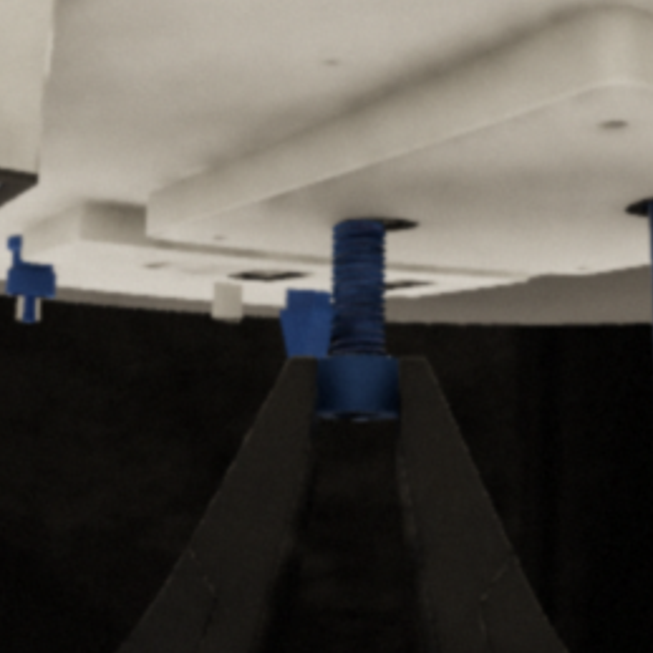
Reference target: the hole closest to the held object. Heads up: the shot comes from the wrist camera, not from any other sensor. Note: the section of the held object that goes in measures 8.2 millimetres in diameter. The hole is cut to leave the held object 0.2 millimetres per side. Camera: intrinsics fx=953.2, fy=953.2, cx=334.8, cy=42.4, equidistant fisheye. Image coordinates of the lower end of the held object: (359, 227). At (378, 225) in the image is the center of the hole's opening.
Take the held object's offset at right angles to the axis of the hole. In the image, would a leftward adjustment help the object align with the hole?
No
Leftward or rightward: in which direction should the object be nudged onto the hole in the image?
Rightward
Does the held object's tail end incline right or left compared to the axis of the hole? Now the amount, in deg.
0°
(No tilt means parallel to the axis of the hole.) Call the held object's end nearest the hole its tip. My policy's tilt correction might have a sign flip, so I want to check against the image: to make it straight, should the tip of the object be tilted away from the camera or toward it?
The tip should be tilted toward the camera.
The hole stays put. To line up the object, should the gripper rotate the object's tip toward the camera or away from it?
Rotate the tip 8° toward the camera.
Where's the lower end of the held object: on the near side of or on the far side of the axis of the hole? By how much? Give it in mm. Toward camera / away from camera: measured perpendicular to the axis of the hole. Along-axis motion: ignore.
Hard to tell from this view: probably between 7.0 mm to the near side and 4.0 mm to the far side. I'd look again from closer, or from another side.
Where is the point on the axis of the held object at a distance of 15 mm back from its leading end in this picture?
(359, 324)
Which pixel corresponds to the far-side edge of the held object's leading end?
(359, 235)
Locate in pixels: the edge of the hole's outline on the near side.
(378, 220)
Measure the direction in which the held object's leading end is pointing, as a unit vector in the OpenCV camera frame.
[0.01, -0.88, 0.47]
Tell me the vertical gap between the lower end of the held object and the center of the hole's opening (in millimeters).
1.2
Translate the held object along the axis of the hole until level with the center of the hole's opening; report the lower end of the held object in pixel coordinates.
(359, 219)
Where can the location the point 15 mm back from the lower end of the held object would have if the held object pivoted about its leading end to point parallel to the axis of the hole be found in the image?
(358, 326)
